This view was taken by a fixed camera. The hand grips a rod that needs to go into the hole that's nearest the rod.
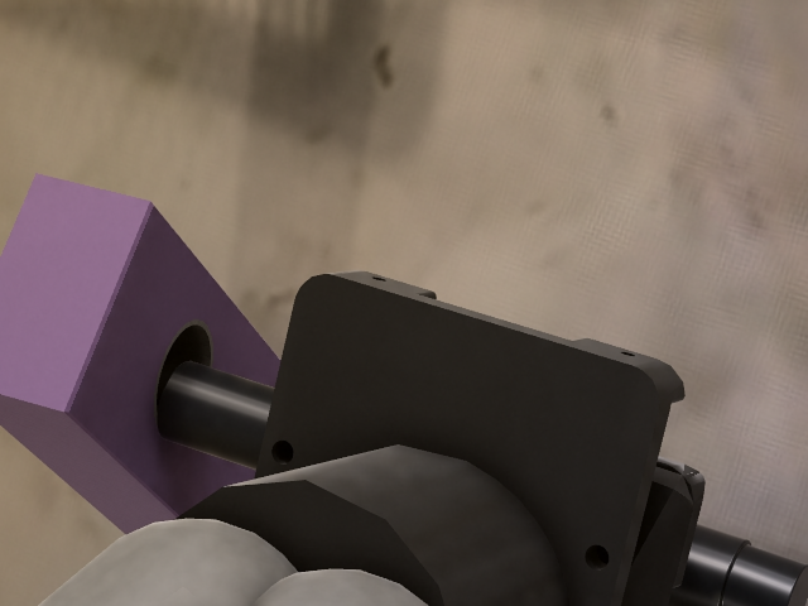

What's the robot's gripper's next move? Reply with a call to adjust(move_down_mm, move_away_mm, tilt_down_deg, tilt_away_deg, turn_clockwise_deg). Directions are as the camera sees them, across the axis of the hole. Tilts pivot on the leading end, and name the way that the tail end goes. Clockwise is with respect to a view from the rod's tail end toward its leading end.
adjust(-4.6, 1.7, -3, 1, 0)

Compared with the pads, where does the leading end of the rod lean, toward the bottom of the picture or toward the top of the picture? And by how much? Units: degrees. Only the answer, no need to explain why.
0°

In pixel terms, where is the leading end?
x=178, y=400

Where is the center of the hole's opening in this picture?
x=184, y=378

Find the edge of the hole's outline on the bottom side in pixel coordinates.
x=169, y=432

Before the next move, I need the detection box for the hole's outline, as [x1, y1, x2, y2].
[156, 324, 210, 433]

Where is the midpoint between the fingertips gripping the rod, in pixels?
x=616, y=534

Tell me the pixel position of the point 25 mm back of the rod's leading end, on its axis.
x=282, y=434

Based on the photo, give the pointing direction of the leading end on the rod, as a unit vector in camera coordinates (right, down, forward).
[-0.89, -0.27, 0.37]

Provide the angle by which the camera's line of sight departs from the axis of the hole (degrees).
65

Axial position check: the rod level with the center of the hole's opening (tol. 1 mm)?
Yes

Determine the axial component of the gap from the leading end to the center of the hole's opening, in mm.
0.8

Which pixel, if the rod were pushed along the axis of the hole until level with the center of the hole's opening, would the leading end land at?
x=174, y=399
